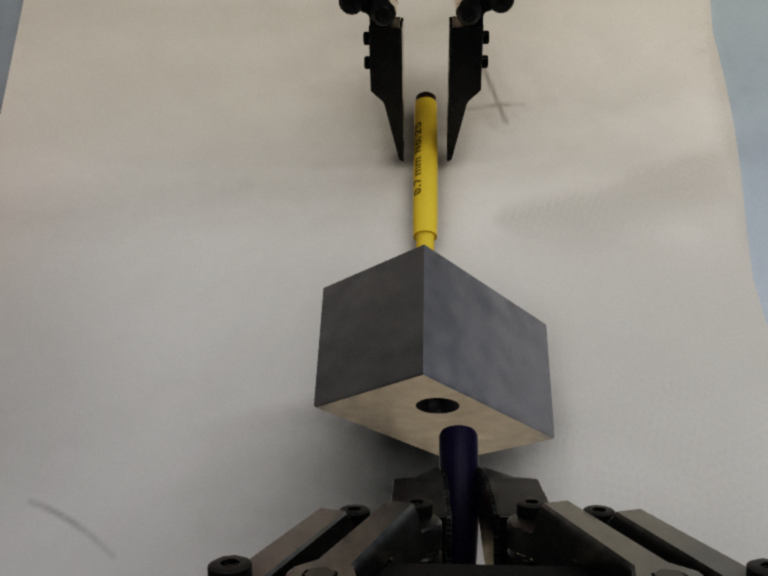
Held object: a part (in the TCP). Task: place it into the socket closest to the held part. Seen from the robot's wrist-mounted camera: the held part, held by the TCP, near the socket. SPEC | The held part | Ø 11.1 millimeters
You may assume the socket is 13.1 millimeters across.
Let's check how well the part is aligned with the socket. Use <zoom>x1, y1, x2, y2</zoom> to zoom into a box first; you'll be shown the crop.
<zoom>290, 296, 570, 576</zoom>
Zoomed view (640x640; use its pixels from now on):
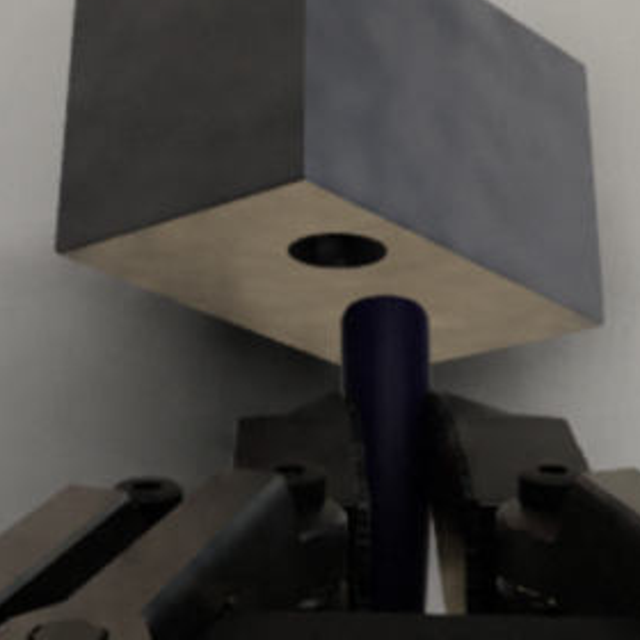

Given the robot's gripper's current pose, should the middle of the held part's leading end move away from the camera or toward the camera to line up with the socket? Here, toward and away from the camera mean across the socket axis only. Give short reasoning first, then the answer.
Leading end at (385,313), socket at (337,251)
Gap along the axis ≈ 9.7 mm
Pushed straight in, it lands at (384,241)
Its miss has a component of 10.2 px toward the camera
Scale that way ≈ 2.75 px/mm
Offset = 10.2 / 2.75 = 3.7 mm
Answer: Away

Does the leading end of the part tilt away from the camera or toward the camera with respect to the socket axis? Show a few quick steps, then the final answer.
If it were straight, the part would be seen about 71° from end-on
It's seen about 64° from end-on
Its tail end leans 71 - 64 = 7° toward the camera, so its leading end points away from the camera
Answer: Away

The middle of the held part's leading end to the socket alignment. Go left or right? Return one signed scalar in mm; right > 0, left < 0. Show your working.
Leading end at (385,313), socket at (337,251)
Gap along the axis ≈ 9.7 mm
Pushed straight in, it lands at (384,241)
Its miss has a component of 46.8 px right
Scale that way ≈ 7.68 px/mm
Offset = 46.8 / 7.68 = 6.1 mm
Answer: -6.1

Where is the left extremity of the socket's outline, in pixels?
(287,250)

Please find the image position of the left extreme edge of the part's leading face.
(341,313)

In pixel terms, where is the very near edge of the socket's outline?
(336,233)

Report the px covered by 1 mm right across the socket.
7.6

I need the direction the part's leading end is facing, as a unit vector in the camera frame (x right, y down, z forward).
[0.04, -0.80, 0.60]

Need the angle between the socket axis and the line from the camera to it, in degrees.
69

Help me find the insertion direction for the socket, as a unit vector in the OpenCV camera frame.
[0.03, -0.87, 0.49]

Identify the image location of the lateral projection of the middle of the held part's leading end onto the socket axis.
(337,322)
